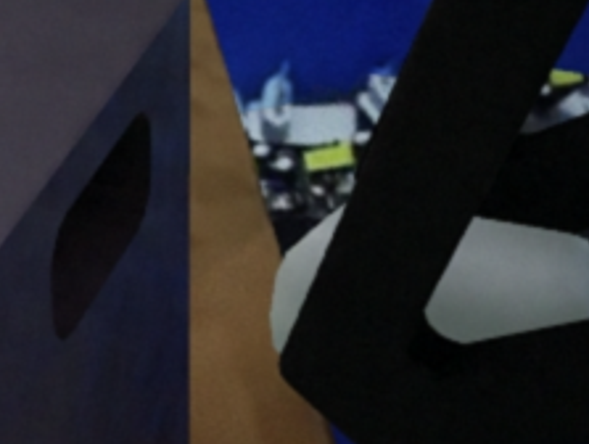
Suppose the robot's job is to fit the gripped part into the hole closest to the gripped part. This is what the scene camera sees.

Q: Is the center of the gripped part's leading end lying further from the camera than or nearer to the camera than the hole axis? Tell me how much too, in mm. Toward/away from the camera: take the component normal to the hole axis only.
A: 0.3 mm further

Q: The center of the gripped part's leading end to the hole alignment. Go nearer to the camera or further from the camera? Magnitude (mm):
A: 0.3 mm nearer
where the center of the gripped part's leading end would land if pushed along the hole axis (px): (102, 240)
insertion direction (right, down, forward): [-0.92, -0.18, 0.36]

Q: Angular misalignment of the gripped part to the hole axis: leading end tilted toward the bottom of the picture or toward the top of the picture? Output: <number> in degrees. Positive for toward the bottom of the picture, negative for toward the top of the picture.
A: -1
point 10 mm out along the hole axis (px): (193, 237)
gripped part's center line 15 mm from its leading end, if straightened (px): (442, 298)

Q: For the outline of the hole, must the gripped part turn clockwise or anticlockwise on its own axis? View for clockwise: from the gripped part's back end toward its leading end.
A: anticlockwise

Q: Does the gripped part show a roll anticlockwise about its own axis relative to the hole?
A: no
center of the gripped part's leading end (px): (296, 273)
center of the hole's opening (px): (104, 222)

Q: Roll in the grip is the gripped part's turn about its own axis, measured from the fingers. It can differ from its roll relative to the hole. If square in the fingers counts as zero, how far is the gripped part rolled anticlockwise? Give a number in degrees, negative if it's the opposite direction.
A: -21
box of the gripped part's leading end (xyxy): [260, 206, 327, 346]

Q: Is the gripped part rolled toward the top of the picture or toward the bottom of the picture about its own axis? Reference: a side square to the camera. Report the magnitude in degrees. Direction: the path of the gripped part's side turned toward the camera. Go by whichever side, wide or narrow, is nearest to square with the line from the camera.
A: 15° down

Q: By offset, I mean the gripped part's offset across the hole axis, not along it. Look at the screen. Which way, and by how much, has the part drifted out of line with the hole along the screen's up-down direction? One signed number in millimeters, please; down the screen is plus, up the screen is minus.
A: +1.9 mm
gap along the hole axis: 21.4 mm
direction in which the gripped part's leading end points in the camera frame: [-0.92, -0.20, 0.34]
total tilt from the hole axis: 1°
